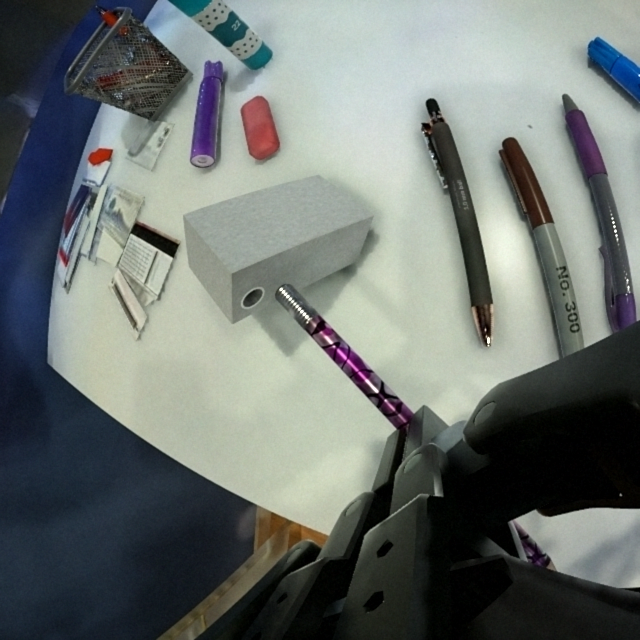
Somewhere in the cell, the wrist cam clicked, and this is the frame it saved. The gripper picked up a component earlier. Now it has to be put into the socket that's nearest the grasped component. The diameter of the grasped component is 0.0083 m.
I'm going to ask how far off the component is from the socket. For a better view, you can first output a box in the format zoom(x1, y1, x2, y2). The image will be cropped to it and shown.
zoom(210, 220, 360, 370)
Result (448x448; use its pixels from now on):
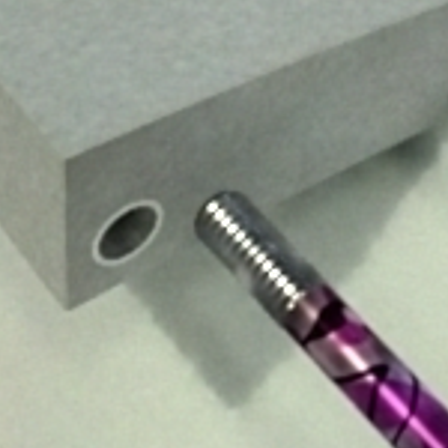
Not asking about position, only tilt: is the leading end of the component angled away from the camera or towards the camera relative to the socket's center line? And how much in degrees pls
0.0 degrees
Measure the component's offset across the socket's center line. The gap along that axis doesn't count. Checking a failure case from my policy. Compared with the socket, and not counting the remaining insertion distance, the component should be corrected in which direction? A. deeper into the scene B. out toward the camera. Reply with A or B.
A
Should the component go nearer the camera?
No
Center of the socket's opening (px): [128, 233]
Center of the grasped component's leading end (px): [216, 210]
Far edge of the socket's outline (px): [141, 246]
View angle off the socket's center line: 58.6 degrees
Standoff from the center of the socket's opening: 8.3 mm
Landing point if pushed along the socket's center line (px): [179, 171]
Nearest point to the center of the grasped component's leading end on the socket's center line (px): [162, 273]
